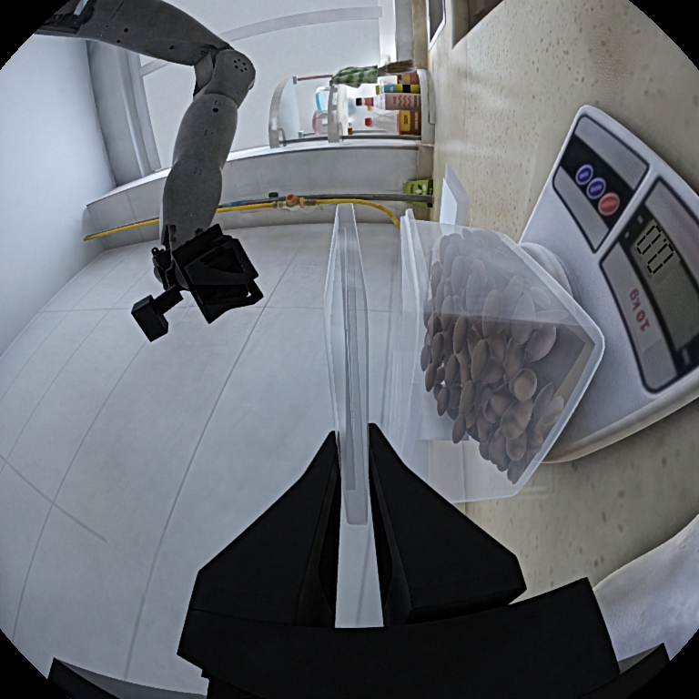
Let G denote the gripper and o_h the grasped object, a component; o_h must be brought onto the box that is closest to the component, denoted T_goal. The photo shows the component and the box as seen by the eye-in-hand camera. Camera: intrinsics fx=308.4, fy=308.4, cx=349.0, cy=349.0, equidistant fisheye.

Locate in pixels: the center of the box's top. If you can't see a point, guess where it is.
(397, 341)
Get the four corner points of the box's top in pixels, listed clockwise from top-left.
(401, 212), (406, 322), (382, 514), (394, 347)
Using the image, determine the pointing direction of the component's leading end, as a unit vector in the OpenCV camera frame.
[1.00, -0.04, -0.01]
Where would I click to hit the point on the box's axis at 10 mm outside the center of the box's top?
(380, 340)
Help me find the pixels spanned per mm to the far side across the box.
0.0
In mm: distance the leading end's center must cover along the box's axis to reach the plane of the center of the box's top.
21.1 mm
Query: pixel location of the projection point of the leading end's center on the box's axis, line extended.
(361, 339)
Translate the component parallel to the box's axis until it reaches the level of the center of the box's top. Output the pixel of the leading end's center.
(397, 341)
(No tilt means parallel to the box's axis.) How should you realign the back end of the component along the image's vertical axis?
Tilt it up
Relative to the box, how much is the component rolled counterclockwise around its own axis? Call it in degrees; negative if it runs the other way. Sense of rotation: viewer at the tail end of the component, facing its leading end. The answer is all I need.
0
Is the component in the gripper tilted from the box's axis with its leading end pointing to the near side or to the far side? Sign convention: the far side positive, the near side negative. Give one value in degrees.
7
